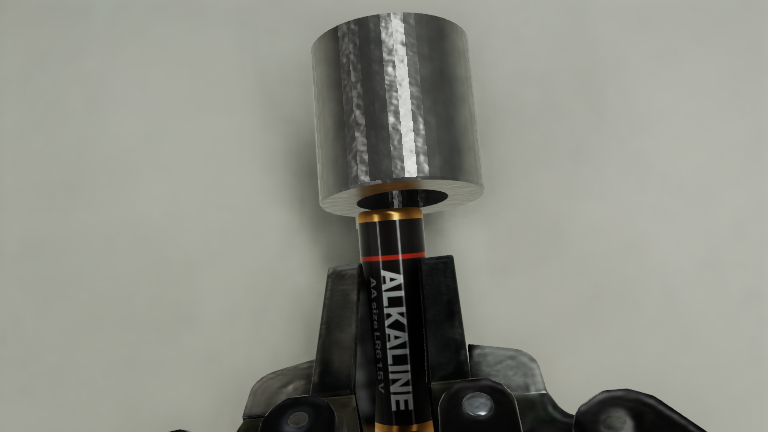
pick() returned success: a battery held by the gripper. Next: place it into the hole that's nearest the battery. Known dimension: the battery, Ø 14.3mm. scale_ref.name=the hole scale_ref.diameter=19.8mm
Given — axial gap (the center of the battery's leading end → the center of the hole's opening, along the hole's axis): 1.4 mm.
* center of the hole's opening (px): (402, 200)
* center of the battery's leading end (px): (389, 209)
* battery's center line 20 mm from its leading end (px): (397, 303)
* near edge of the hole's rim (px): (401, 189)
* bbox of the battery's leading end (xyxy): [356, 206, 422, 212]
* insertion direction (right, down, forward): [-0.08, -0.98, 0.19]
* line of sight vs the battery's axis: 88°
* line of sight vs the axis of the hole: 78°
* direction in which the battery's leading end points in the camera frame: [-0.08, -1.00, 0.03]
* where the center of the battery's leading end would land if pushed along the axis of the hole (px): (389, 203)

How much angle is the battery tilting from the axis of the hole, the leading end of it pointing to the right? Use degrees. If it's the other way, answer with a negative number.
0

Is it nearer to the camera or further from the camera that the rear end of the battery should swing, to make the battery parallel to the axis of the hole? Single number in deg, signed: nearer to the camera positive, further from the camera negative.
10

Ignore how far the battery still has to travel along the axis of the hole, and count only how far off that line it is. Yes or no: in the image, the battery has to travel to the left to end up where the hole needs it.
No

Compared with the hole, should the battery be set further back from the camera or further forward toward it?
Further forward
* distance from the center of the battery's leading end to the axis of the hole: 3 mm
